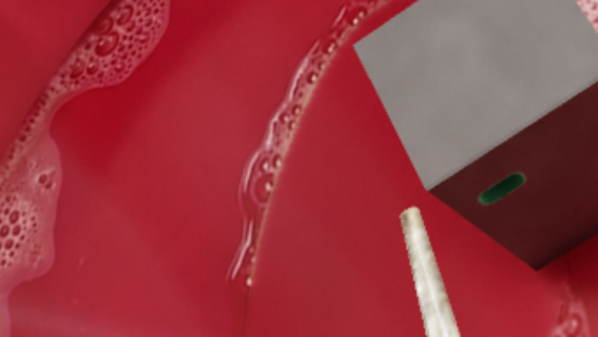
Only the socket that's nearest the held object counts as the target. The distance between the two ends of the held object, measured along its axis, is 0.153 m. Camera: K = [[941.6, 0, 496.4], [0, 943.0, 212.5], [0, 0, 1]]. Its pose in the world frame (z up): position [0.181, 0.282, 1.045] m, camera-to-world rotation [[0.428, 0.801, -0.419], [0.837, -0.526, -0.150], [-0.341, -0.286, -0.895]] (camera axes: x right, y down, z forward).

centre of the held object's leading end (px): (409, 210)
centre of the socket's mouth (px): (502, 188)
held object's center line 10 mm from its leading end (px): (423, 263)
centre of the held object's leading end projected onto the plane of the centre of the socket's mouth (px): (402, 196)
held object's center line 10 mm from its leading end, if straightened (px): (434, 263)
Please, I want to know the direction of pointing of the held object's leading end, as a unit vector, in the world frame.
[-0.98, 0.10, -0.18]
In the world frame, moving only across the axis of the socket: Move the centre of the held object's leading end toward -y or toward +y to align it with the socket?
+y
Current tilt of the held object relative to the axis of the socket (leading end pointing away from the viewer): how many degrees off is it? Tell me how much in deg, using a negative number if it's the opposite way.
+9
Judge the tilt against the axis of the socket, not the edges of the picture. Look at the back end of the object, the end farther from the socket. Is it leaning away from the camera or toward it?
Toward it
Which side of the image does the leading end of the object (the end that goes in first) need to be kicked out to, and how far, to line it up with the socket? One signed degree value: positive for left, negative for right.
8°
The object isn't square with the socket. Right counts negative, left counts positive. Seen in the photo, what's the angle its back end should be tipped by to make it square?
-8°
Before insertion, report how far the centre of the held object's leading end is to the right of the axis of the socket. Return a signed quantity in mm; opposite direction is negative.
-15
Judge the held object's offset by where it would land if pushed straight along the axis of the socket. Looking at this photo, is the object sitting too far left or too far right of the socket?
It's sitting too far left.
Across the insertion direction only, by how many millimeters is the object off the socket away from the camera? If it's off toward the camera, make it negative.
-14 mm
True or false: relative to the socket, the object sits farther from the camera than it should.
False
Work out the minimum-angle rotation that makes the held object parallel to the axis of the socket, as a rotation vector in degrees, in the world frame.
[0, 11, 6]
